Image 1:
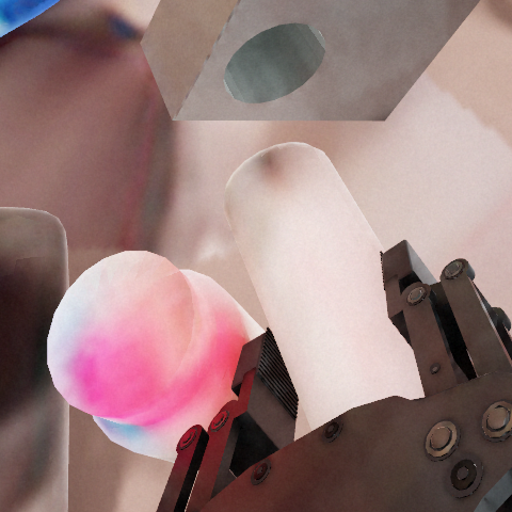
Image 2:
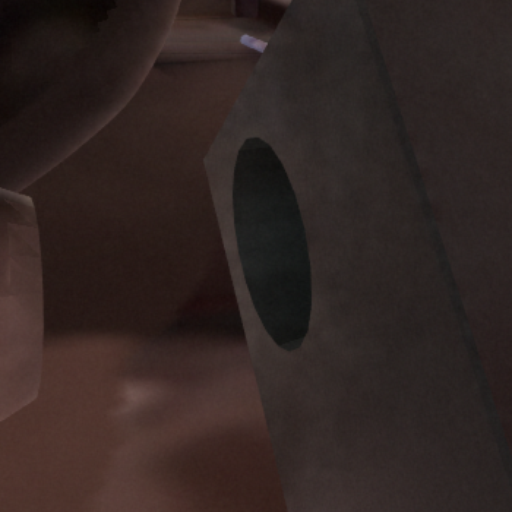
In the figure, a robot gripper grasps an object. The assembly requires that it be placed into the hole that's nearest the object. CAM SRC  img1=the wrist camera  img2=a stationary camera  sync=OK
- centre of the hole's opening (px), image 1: (276, 65)
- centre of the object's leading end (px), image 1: (274, 179)
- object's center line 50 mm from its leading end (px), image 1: (339, 308)
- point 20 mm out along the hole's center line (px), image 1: (300, 104)
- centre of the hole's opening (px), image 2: (267, 243)
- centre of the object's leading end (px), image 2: (30, 296)
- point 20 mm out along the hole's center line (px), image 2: (142, 272)
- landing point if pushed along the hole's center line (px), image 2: (233, 249)
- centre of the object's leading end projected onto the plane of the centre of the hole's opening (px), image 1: (238, 108)
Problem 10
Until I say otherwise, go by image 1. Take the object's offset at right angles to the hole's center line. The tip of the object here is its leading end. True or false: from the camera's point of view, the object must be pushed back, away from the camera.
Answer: False
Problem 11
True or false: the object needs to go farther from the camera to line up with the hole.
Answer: False
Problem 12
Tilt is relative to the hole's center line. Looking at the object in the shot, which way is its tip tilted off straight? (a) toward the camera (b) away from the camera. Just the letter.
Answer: b
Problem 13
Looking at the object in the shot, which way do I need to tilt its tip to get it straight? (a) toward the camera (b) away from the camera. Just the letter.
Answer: a
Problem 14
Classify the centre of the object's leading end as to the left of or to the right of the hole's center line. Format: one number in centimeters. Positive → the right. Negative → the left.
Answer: -2.02
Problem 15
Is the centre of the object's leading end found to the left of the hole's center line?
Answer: yes
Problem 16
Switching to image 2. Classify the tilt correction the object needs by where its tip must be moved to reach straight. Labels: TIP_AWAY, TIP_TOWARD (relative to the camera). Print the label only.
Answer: TIP_TOWARD
